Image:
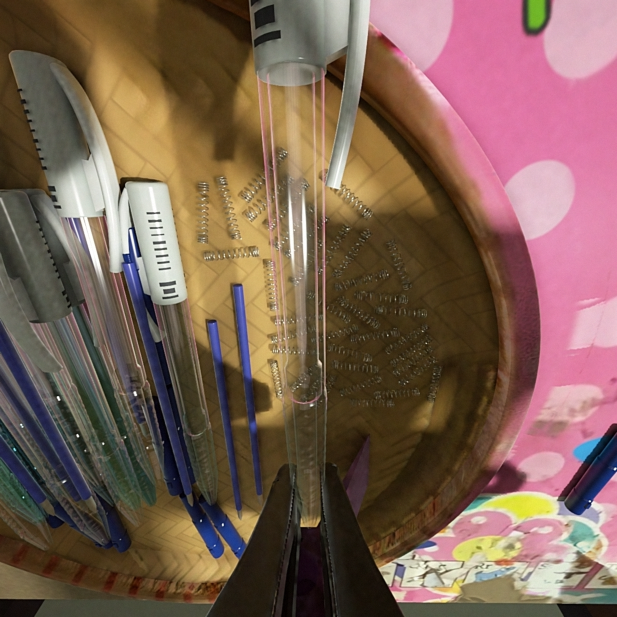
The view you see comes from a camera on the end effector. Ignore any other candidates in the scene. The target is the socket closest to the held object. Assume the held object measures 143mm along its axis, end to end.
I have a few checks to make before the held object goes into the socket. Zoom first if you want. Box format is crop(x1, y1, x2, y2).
crop(160, 407, 370, 617)
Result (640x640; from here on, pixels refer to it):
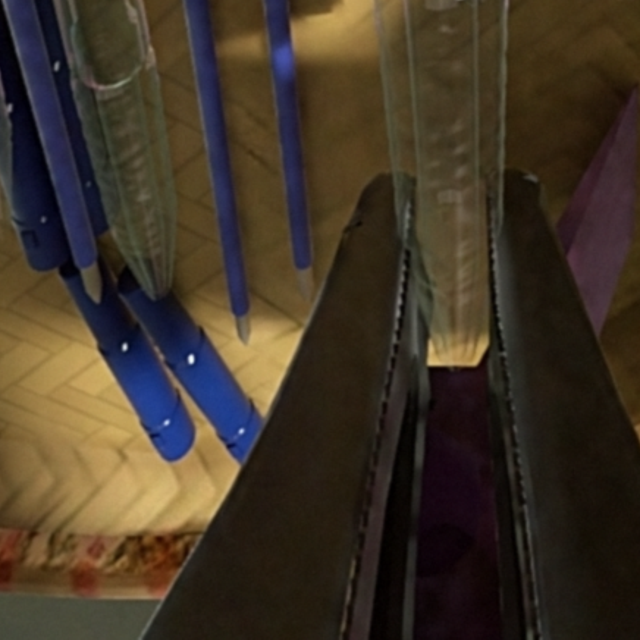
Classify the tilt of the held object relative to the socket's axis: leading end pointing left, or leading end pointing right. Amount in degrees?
left, 3°
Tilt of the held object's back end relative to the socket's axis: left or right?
right
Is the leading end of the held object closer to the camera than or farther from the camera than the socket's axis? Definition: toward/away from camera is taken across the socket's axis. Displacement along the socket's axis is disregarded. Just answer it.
farther
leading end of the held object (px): [455, 348]
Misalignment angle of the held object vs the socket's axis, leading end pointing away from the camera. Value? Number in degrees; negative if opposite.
-1
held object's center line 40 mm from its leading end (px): [446, 57]
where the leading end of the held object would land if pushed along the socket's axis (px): [460, 386]
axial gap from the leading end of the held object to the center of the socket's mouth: 7.0 mm
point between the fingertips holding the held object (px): [453, 213]
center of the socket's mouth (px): [426, 498]
